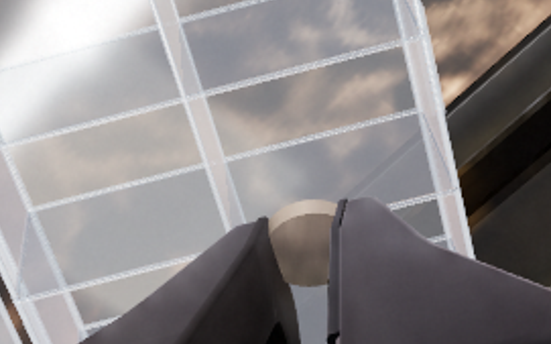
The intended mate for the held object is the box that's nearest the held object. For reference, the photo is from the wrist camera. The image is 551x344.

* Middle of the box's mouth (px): (324, 145)
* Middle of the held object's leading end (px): (309, 230)
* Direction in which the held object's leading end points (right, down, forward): [-0.04, -0.52, 0.86]
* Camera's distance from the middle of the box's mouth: 16.1 cm
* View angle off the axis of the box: 37°
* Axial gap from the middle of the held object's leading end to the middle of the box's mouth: 9.9 mm
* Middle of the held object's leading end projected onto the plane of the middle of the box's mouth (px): (299, 181)
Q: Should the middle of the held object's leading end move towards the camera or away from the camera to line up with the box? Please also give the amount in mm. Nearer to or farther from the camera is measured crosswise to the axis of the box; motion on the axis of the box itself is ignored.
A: Towards, 4.8 mm
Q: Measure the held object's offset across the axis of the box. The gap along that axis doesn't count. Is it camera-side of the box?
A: No.
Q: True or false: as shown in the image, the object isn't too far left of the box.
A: False
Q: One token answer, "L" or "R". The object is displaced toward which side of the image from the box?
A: L
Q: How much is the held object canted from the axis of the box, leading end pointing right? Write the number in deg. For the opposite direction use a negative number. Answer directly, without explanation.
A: 2
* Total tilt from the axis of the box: 3°
